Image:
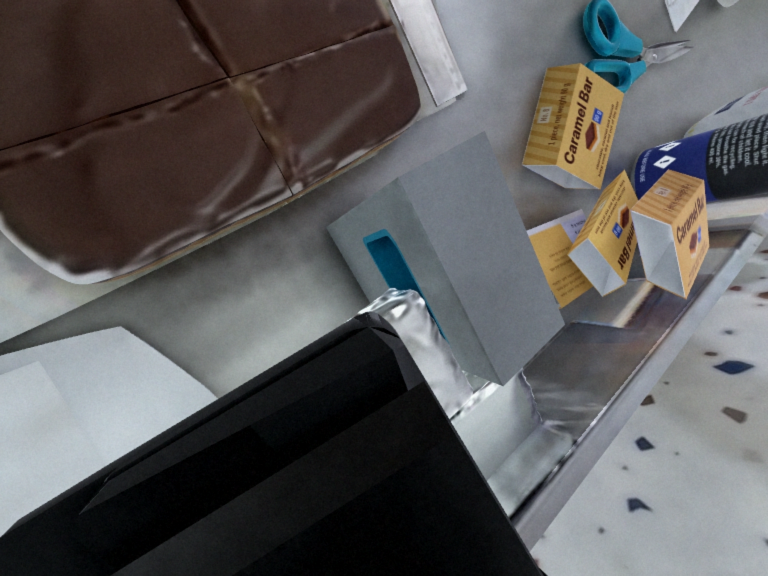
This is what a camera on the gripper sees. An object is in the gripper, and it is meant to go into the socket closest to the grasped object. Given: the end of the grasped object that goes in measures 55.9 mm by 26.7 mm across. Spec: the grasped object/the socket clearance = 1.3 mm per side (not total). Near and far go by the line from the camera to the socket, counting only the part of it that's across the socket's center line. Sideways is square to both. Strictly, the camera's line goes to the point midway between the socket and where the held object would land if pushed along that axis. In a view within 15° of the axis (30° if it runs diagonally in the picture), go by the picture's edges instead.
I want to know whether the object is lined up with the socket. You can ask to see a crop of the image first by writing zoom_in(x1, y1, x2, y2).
zoom_in(260, 130, 650, 520)
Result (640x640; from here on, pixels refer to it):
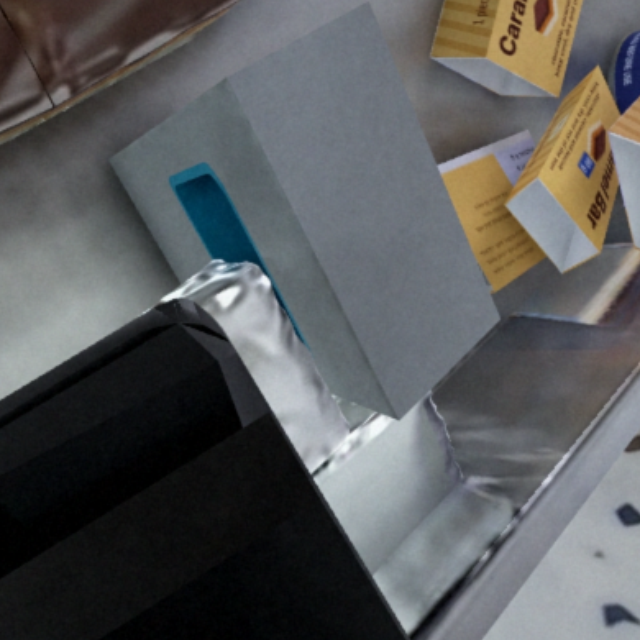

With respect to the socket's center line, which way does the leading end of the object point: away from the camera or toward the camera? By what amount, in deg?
toward, 2 degrees

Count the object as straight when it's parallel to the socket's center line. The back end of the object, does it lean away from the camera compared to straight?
Yes
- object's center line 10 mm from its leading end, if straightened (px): [261, 362]
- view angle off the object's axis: 70 degrees

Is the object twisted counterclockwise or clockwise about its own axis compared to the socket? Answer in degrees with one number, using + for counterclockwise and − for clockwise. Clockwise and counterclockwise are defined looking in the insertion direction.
-1
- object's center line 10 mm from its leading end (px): [260, 362]

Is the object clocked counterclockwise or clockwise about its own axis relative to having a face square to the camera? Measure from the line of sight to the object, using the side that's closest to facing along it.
clockwise
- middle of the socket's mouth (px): [238, 266]
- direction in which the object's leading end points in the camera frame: [0.78, -0.55, 0.31]

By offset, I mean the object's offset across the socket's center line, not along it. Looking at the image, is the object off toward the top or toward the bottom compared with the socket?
It's off toward the bottom of the image.

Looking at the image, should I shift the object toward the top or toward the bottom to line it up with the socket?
Shift it toward the top of the image.

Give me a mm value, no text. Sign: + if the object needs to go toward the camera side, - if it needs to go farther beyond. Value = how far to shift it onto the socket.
-7.5

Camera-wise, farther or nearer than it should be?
Nearer
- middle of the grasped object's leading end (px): [288, 340]
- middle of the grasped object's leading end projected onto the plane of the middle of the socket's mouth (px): [301, 329]
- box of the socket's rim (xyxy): [172, 171, 310, 354]
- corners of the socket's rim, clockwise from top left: [172, 185], [213, 171], [310, 354], [257, 338]
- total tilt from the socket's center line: 2 degrees
